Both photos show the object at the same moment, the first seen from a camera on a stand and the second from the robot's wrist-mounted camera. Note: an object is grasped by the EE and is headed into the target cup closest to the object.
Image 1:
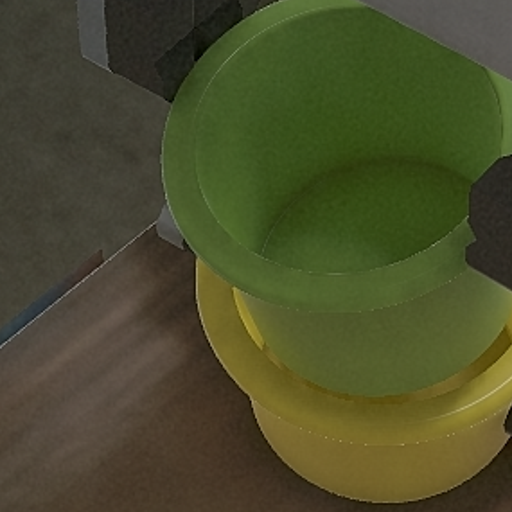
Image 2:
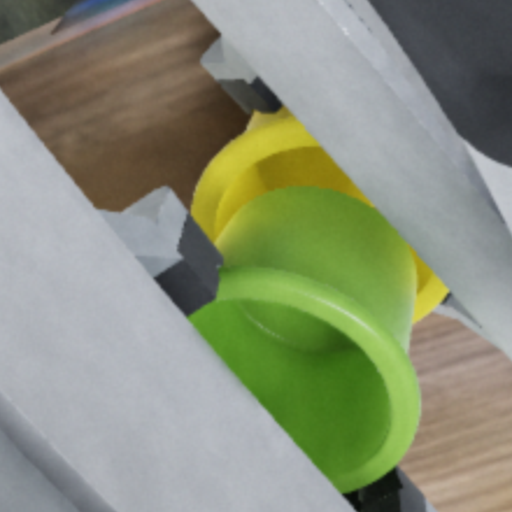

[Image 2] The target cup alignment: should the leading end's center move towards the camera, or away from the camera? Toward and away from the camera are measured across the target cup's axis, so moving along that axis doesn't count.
Towards
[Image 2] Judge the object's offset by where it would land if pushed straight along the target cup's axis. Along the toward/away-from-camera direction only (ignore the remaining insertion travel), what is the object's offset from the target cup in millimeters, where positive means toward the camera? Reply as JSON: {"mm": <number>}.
{"mm": -4}
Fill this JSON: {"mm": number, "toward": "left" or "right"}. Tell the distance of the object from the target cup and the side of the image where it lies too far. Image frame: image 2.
{"mm": 1, "toward": "left"}
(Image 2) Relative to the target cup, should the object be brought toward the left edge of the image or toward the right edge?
It should be brought toward the right edge.
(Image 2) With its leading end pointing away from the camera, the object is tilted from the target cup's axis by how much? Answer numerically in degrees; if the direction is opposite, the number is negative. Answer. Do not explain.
2
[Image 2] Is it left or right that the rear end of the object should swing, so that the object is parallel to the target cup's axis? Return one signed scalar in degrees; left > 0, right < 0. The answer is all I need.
-7
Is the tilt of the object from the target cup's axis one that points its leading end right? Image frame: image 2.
Yes
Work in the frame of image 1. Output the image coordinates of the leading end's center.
[384, 275]
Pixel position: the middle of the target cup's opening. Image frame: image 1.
[384, 266]
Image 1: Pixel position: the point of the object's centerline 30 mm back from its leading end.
[354, 165]
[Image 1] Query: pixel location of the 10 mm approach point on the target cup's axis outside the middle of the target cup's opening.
[383, 231]
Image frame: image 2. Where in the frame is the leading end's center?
[317, 271]
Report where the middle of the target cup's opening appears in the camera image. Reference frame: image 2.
[325, 243]
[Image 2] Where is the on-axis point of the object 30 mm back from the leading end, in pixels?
[278, 371]
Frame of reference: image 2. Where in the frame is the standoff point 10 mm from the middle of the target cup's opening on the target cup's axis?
[320, 275]
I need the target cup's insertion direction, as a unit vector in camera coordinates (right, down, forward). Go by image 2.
[0.14, -0.49, 0.86]
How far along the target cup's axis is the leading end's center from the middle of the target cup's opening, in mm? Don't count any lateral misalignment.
4 mm
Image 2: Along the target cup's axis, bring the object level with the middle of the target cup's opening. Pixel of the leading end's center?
[319, 258]
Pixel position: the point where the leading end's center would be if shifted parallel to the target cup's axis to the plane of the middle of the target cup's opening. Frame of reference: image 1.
[385, 290]
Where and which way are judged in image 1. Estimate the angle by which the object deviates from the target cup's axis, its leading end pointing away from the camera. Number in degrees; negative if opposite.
-1
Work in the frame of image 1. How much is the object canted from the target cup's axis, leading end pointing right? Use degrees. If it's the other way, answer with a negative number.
7
